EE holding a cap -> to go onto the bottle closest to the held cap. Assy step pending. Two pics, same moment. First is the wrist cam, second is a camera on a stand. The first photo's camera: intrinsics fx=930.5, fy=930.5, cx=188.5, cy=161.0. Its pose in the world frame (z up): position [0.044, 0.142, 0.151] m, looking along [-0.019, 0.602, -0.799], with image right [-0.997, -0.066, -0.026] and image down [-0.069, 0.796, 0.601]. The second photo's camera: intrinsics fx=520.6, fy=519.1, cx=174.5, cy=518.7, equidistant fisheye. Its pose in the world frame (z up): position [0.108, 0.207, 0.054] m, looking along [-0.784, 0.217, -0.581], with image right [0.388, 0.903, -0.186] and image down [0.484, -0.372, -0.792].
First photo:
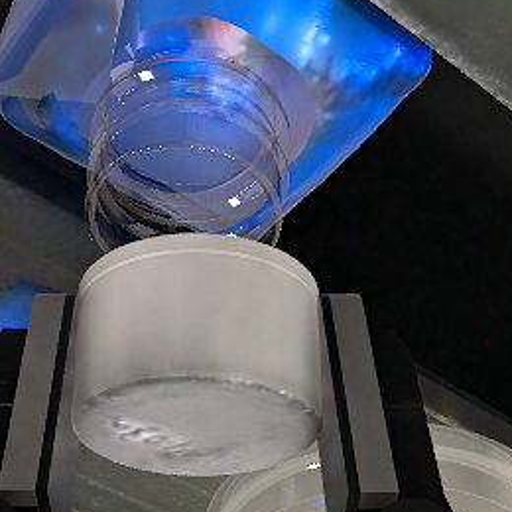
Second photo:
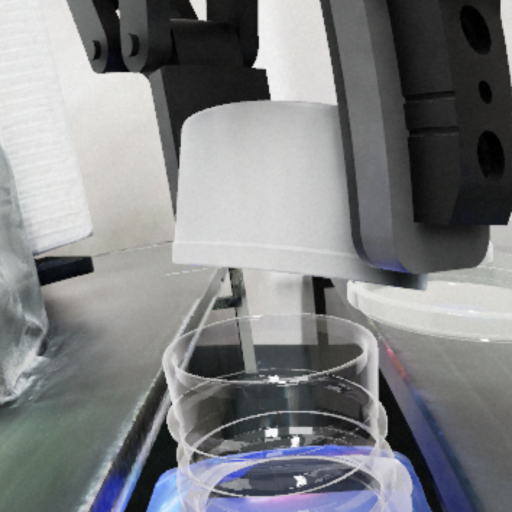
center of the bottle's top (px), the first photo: (182, 222)
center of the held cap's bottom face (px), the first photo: (198, 299)
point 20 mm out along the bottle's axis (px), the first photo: (178, 307)
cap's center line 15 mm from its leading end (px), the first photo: (196, 381)
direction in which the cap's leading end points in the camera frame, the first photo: [0.02, -0.78, 0.63]
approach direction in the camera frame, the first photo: [0.03, -0.60, 0.80]
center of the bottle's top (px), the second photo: (268, 339)
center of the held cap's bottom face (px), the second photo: (299, 271)
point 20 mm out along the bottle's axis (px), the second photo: (250, 211)
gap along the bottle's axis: 9 mm
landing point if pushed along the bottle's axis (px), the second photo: (305, 322)
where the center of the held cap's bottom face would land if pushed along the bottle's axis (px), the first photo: (199, 264)

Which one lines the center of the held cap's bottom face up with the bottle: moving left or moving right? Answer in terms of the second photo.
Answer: left

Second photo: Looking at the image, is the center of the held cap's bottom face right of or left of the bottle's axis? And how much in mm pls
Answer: right, 6 mm

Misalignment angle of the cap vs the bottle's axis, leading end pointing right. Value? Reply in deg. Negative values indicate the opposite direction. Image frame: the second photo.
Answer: -11

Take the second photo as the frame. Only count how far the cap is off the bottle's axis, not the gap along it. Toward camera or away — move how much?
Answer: 8 mm toward the camera.

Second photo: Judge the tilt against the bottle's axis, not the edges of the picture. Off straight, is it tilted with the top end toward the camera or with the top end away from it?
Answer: Top away

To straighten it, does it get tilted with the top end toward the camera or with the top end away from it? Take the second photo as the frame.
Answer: Top toward

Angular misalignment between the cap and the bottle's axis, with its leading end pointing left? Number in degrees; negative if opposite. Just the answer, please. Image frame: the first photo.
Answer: +1
